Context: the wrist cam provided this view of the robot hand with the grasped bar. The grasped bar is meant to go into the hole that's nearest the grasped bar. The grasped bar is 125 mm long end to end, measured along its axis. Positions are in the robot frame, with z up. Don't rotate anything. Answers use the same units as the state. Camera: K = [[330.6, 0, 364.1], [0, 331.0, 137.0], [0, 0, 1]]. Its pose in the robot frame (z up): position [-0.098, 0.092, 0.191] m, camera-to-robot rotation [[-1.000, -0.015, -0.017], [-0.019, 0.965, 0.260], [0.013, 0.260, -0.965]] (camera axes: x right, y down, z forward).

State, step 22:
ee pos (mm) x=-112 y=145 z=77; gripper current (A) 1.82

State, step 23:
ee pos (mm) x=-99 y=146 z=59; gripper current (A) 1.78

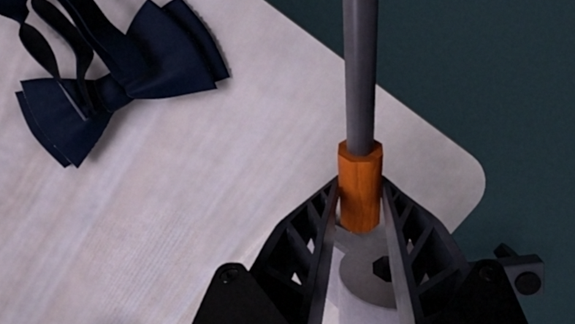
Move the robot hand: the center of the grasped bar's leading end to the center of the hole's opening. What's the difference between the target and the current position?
x=-16 y=27 z=-2
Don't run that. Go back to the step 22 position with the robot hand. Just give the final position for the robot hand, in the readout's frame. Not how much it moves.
x=-112 y=145 z=77
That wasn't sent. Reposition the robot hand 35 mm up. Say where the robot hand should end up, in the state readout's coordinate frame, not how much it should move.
x=-99 y=146 z=94
